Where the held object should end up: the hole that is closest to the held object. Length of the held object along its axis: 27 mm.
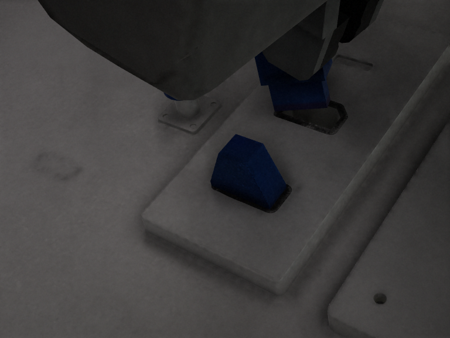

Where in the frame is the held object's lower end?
(303, 103)
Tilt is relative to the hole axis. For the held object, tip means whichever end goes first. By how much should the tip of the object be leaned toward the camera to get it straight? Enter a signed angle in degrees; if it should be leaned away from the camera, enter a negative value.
-13.6°
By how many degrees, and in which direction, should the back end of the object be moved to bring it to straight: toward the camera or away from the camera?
13.6°, toward the camera
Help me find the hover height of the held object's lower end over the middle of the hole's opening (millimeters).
3 mm
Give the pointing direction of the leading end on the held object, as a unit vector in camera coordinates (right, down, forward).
[0.24, 0.82, 0.53]
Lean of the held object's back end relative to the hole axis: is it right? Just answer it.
no
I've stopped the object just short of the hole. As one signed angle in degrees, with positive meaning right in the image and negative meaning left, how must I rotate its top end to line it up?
4.5°
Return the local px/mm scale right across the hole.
3.1
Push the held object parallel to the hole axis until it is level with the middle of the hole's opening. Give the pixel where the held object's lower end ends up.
(303, 109)
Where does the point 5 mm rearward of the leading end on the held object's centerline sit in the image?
(300, 90)
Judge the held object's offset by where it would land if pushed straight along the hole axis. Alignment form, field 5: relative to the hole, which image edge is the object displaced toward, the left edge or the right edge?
Left edge
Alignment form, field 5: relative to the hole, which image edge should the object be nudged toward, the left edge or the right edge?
Right edge
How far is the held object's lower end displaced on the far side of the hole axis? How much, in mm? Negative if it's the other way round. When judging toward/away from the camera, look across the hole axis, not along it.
+2
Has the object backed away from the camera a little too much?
Yes
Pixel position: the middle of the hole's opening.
(313, 111)
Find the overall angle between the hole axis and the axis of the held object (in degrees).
14.3°
